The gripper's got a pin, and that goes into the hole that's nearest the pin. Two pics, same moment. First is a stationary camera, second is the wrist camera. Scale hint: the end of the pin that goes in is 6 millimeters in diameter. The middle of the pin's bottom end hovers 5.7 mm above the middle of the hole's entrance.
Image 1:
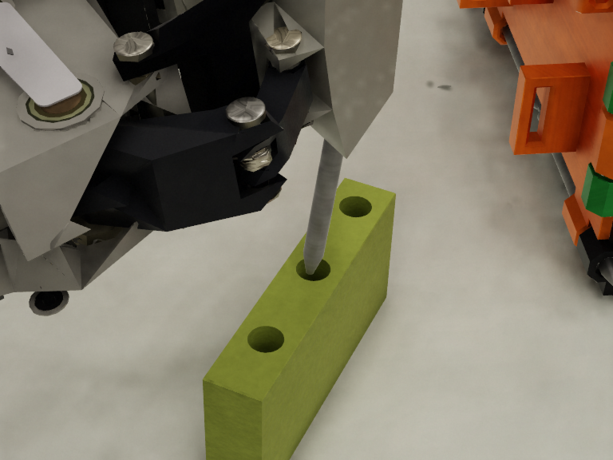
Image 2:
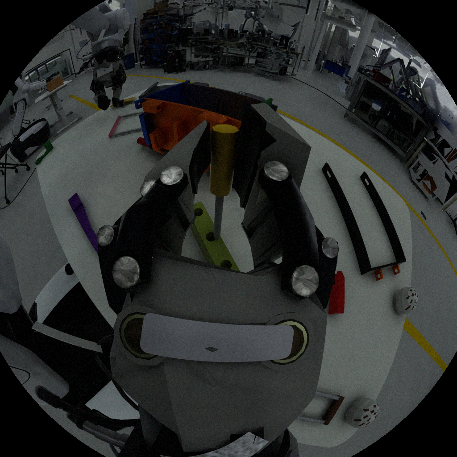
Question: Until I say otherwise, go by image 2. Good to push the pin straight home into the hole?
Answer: No. Swing the pin's tail end 9 degrees toward the camera, pivoting on its lower end. Move the pin 5.6 mm left and 5.8 mm away from the camera. Then slide it straight in.
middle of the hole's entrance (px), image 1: [313, 269]
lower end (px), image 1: [309, 273]
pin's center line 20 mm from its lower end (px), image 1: [320, 216]
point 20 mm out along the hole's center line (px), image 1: [315, 217]
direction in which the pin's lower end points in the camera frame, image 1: [-0.15, 0.81, 0.57]
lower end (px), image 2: [216, 239]
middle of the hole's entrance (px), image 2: [211, 236]
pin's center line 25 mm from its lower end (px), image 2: [217, 222]
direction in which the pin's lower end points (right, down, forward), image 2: [-0.09, 0.62, 0.78]
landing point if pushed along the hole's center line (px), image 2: [216, 242]
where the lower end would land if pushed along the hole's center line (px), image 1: [309, 287]
